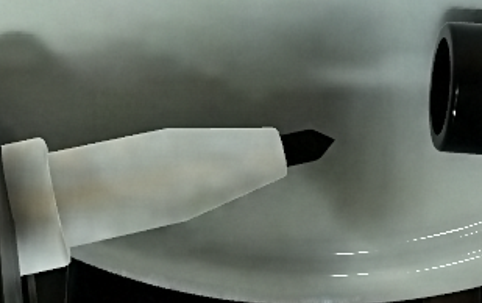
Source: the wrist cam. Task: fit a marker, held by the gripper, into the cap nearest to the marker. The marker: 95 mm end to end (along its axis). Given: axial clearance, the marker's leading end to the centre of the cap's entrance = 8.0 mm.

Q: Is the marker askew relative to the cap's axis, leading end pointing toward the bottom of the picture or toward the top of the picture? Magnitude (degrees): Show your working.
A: Leading end at (335, 139)
20 mm back along its center line: (70, 197)
If it were straight, that would be at (65, 121)
The difference has a component of 75.8 px toward the bottom of the picture
At about 13.37 px/mm, that's 75.8 / 13.37 = 5.7 mm
Its rear end leans asin(5.7 / 20) = 17° that way, so its leading end points toward the top of the picture
=> up, 17°

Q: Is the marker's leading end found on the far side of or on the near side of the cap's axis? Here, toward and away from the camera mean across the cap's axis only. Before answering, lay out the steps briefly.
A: Leading end at (335, 139), cap at (440, 86)
Gap along the axis ≈ 8.0 mm
Pushed straight in, it lands at (445, 147)
Its miss has a component of 8.7 px to the near side
Scale that way ≈ 2.58 px/mm
Offset = 8.7 / 2.58 = 3.4 mm
=> near side

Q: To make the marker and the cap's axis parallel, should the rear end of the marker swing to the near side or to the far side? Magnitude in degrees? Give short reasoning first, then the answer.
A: If it were straight, the marker would be seen about 83° from end-on
It's seen about 82° from end-on
Its rear end leans 83 - 82 = 1° to the near side, so its leading end points to the far side
=> far side, 1°

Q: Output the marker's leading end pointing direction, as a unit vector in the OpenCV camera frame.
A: [0.97, -0.22, -0.06]

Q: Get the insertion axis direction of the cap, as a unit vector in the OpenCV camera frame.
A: [0.99, 0.07, -0.09]

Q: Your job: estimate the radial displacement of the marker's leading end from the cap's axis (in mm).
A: 5.6 mm
